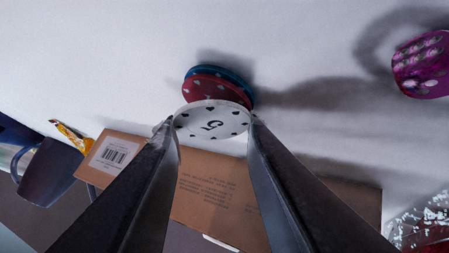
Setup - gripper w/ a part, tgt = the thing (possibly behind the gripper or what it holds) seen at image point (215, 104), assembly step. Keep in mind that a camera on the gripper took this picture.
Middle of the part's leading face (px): (212, 120)
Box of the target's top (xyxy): [181, 78, 250, 124]
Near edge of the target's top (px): (223, 84)
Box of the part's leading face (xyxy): [172, 98, 250, 135]
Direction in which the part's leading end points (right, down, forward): [-0.05, -0.90, 0.44]
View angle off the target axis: 60°
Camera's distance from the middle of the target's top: 11.4 cm
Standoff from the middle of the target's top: 9.8 mm
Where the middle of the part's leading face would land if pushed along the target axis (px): (219, 105)
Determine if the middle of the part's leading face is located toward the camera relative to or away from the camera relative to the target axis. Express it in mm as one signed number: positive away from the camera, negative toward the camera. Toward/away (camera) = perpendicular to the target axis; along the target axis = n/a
-1.2
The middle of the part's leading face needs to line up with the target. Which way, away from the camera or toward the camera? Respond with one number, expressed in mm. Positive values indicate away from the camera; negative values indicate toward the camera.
+1.2
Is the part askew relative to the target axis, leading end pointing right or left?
Left
